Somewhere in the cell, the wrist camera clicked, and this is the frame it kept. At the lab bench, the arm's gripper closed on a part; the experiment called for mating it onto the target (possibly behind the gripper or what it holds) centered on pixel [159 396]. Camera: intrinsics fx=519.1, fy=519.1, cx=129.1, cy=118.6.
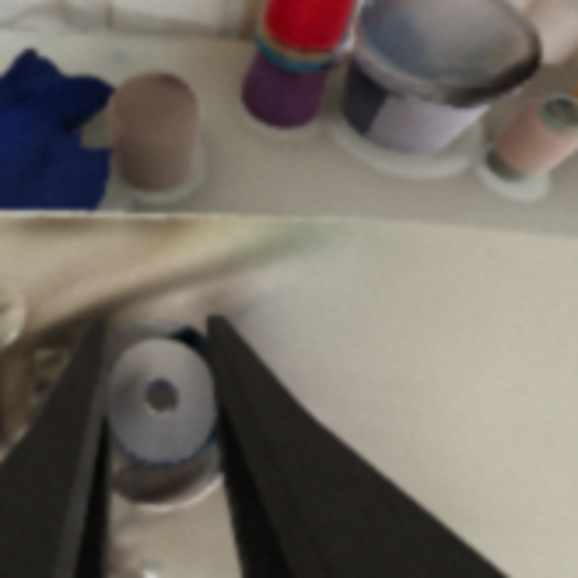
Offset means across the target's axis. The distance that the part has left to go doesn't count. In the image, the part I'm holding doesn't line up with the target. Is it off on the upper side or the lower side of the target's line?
lower

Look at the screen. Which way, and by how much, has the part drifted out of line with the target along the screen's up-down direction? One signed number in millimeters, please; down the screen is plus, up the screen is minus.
+1.6 mm
